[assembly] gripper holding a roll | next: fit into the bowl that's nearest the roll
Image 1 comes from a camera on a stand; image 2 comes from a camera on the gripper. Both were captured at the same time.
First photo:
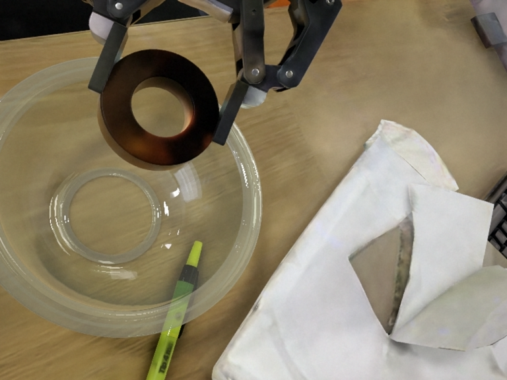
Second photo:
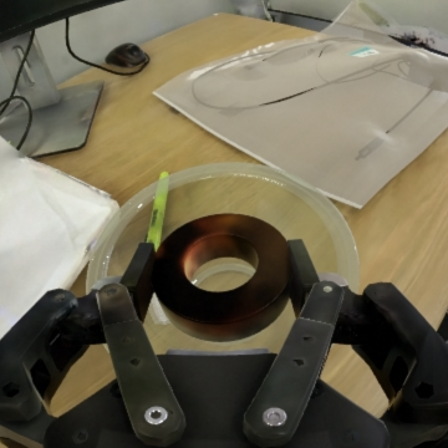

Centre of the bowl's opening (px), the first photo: [133, 183]
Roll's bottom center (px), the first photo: [155, 115]
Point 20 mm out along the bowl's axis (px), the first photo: [141, 173]
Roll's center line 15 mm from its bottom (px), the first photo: [161, 108]
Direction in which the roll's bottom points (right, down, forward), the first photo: [-0.42, 0.13, 0.90]
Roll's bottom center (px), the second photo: [224, 284]
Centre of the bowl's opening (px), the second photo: [220, 257]
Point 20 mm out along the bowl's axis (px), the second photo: [216, 240]
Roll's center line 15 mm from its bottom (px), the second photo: [221, 265]
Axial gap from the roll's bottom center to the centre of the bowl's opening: 29.2 mm
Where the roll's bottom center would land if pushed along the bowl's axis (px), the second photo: [229, 306]
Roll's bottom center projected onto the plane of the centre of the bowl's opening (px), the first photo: [143, 135]

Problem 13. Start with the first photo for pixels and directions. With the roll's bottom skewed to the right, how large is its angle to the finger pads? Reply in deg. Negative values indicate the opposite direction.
-5

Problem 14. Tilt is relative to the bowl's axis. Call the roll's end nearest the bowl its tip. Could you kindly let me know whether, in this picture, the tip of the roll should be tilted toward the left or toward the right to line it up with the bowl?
The tip should be tilted toward the left.

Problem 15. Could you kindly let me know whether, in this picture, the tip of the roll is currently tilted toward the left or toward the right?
The tip is tilted toward the right.

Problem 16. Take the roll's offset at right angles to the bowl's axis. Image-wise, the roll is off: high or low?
High

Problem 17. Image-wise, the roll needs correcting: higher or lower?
Lower

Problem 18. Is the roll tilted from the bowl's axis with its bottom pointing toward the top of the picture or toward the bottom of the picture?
Up

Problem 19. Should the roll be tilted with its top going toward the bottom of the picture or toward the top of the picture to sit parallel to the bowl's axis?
Up

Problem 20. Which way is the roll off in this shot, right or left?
It's off to the right.

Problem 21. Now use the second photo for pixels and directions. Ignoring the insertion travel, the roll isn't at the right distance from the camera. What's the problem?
It's too close to the camera.
